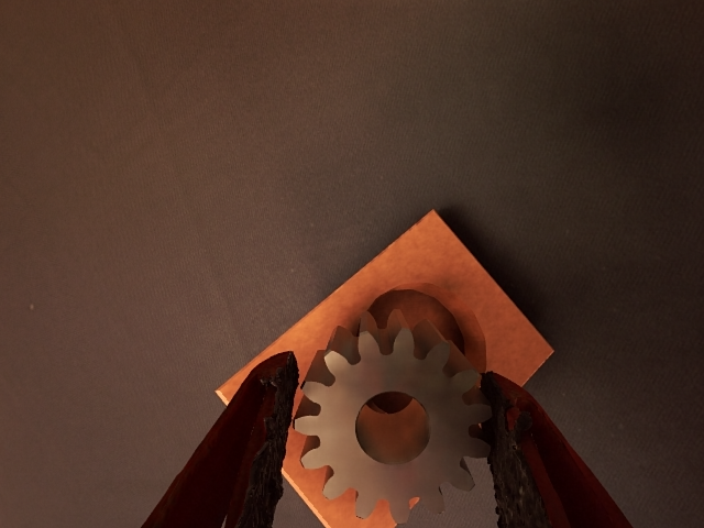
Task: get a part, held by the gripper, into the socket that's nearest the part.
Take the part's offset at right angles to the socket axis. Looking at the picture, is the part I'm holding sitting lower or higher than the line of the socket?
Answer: lower
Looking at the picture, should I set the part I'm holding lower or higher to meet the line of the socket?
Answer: higher
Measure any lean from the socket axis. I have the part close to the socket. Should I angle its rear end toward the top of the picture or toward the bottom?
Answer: Top
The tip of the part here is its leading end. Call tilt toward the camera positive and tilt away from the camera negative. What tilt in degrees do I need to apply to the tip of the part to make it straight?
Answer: +11°
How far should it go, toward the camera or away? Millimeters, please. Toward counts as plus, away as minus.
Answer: -13.4 mm
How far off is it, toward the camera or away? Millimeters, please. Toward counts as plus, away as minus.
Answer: +13.4 mm
